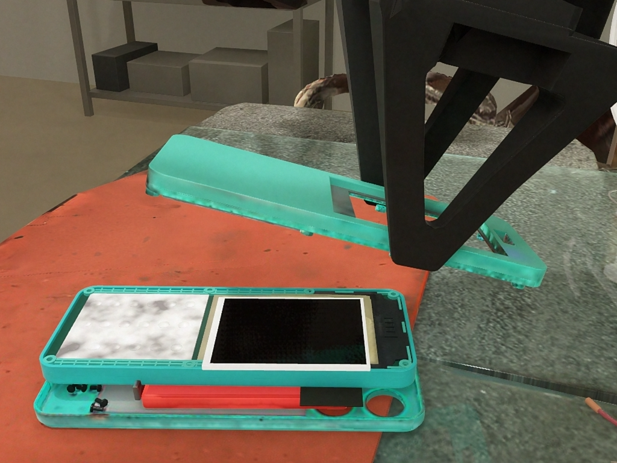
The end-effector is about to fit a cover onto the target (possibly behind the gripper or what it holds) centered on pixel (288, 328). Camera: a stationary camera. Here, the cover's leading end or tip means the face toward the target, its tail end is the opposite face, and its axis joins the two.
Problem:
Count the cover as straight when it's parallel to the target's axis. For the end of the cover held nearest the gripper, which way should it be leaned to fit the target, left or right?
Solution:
left
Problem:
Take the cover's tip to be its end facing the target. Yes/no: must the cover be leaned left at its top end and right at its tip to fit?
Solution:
yes
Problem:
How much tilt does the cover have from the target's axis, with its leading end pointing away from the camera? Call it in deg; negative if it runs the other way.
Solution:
-8
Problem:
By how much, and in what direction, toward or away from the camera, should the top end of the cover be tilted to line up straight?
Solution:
8° toward the camera
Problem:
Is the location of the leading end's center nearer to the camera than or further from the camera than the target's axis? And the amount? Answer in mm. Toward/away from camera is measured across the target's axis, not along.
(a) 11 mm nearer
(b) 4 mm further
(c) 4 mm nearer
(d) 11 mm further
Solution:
d
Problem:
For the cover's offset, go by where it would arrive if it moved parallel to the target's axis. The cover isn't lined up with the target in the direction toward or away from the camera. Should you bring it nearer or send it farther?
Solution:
Nearer
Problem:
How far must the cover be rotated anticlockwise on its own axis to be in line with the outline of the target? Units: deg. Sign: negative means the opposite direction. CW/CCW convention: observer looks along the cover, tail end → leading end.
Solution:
-1
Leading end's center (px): x=336, y=219
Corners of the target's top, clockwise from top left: x=217, y=295, x=364, y=297, x=371, y=367, x=200, y=365
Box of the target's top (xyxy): [200, 295, 371, 367]
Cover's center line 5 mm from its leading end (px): x=341, y=205
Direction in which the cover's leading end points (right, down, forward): [-0.26, 0.91, 0.33]
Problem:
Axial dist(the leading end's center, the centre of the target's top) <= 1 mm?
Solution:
No
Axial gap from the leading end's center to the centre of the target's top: 37 mm
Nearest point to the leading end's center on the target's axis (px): x=287, y=233
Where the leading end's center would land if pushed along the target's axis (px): x=334, y=311
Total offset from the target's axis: 19 mm
